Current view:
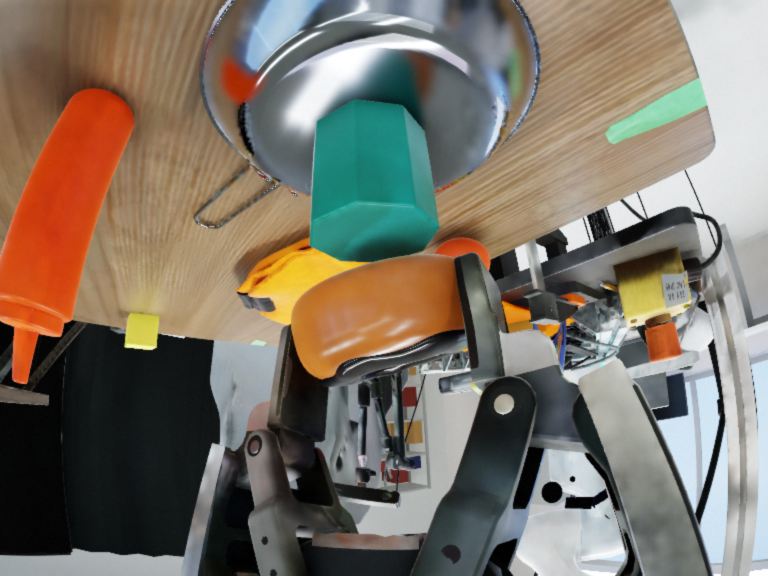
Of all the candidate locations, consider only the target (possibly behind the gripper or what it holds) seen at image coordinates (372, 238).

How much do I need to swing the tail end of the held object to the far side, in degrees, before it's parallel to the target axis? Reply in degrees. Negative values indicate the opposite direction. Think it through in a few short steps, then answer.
If it were straight, the held object would be seen about 70° from end-on
It's seen about 75° from end-on
Its tail end leans 75 - 70 = 5° to the far side, so its leading end points to the near side
Answer: -5
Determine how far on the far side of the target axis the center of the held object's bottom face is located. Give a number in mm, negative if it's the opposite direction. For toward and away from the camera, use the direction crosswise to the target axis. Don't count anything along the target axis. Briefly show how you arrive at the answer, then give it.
Leading end at [377, 285], target at [372, 238]
Gap along the axis ≈ 9.7 mm
Pushed straight on, it lands at [375, 258]
Its miss has a component of 20.1 px to the far side
Scale that way ≈ 1.36 px/mm
Offset = 20.1 / 1.36 = 14.8 mm
Answer: 14.8
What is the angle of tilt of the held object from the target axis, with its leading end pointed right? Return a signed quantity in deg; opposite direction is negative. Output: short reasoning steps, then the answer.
Leading end at [377, 285]
20 mm back along its center line: [392, 344]
If it were straight, that would be at [380, 345]
The difference has a component of 11.9 px right
At about 3.19 px/mm, that's 11.9 / 3.19 = 3.7 mm
Its tail end leans asin(3.7 / 20) = 11° that way, so its leading end points left
Answer: -11
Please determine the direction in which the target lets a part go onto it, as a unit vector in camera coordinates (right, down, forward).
[-0.06, -0.94, 0.33]
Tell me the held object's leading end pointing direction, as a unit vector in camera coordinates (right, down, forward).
[-0.24, -0.94, 0.25]
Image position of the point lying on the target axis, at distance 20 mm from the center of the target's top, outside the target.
[375, 301]
